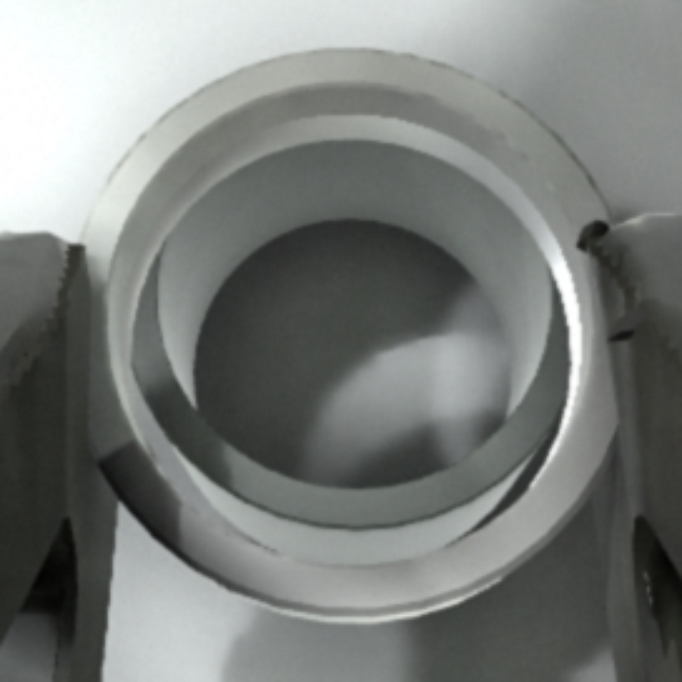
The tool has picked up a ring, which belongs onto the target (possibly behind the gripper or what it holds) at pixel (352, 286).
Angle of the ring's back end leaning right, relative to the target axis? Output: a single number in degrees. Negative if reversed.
-0.6

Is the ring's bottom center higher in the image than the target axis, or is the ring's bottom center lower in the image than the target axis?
Lower

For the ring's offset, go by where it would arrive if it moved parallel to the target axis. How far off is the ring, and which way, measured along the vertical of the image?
4.8 mm toward the bottom

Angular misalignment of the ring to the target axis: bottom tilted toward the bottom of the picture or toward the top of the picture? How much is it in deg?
Up, 1.3°

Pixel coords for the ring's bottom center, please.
x=348, y=346

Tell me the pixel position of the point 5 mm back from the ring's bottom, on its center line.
x=348, y=324

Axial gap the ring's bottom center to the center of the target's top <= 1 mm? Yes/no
No

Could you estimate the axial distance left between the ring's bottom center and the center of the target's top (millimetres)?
6.2 mm

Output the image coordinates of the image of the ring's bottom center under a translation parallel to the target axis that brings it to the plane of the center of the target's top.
x=348, y=372

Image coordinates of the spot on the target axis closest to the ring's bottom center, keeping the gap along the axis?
x=353, y=253

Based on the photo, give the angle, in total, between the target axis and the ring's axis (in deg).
1.4°

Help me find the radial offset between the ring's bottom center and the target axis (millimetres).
4.8 mm
